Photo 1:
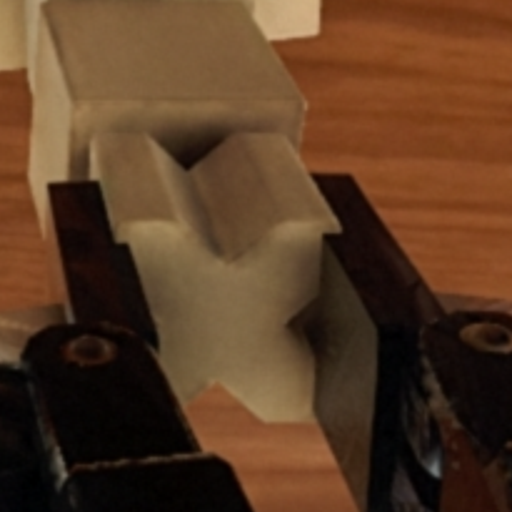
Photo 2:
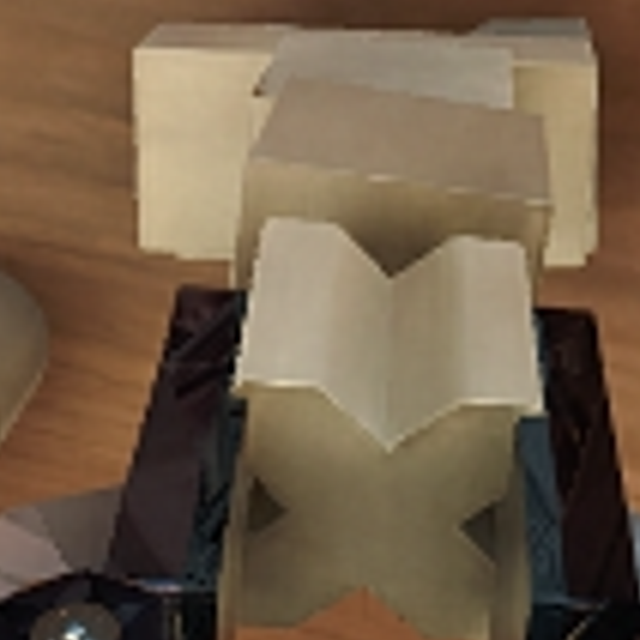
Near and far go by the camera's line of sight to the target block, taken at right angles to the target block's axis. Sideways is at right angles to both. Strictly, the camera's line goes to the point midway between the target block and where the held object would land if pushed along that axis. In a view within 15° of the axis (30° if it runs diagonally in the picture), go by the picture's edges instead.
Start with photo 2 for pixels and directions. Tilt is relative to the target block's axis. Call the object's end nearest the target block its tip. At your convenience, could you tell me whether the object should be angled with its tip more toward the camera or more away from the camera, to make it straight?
Away
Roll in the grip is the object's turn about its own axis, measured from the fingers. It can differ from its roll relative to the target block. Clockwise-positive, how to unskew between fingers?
-2°
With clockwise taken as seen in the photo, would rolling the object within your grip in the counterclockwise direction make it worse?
No
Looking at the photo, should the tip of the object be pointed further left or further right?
It should be pointed further right.
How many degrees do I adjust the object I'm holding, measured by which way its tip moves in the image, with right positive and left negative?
4°
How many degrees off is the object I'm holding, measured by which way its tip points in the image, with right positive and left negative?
-4°
